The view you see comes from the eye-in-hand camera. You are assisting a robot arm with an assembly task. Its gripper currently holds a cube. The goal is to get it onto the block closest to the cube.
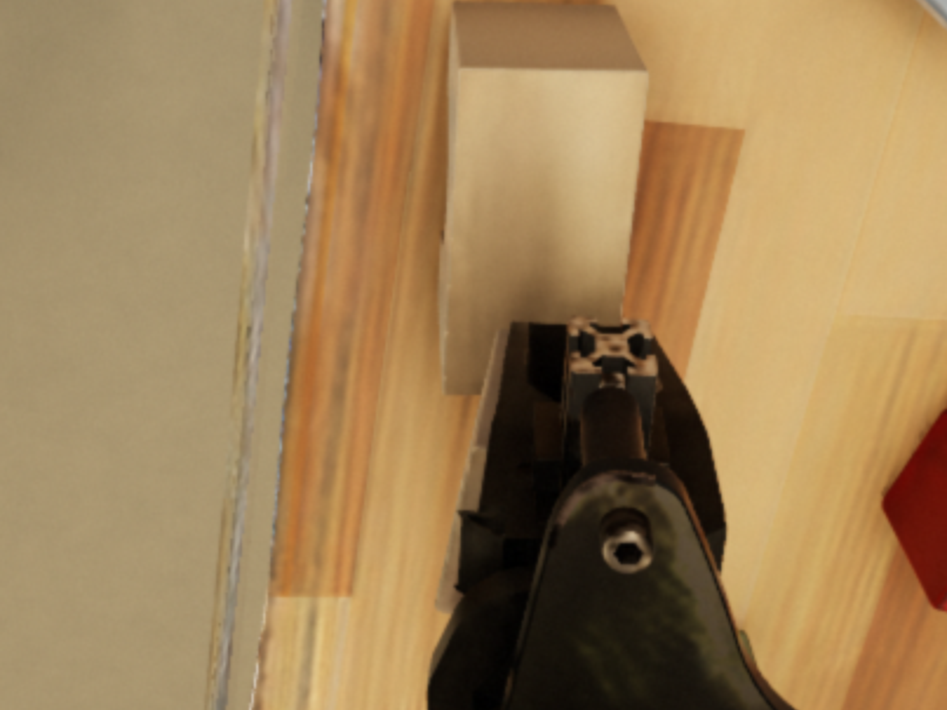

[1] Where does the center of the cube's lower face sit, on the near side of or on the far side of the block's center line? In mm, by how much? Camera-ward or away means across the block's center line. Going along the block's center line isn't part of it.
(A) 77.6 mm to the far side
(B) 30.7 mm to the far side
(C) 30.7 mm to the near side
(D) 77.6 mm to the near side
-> B
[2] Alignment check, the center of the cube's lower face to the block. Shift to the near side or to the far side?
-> near side
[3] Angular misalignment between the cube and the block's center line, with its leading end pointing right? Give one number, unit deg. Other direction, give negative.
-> 10
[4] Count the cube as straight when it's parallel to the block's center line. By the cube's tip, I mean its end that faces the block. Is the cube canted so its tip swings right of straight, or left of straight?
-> Right
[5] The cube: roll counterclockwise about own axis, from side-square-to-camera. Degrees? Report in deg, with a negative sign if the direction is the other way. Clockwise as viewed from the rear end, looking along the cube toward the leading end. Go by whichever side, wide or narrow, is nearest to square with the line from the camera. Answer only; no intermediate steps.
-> -9
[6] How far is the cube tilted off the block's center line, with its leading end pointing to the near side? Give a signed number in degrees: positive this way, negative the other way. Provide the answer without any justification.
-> -5
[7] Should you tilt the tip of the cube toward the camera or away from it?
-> toward
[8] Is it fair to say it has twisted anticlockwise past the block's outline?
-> No
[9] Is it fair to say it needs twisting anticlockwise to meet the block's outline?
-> Yes
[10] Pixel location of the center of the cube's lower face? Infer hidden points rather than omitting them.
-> [565, 419]
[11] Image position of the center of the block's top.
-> [541, 242]
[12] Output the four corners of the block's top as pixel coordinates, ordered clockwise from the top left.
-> [457, 67], [651, 70], [614, 394], [441, 399]
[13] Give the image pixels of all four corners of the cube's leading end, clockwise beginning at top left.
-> [497, 324], [673, 362], [629, 509], [462, 474]
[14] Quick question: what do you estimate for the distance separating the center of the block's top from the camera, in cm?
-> 18.9 cm
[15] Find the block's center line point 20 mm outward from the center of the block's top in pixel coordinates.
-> [557, 319]
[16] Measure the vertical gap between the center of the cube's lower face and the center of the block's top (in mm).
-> 6.0 mm
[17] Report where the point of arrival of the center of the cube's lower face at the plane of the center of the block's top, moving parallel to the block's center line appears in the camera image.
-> [560, 395]
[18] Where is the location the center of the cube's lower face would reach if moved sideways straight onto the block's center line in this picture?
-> [545, 264]
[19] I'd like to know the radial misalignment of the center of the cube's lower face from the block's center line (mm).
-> 30.8 mm
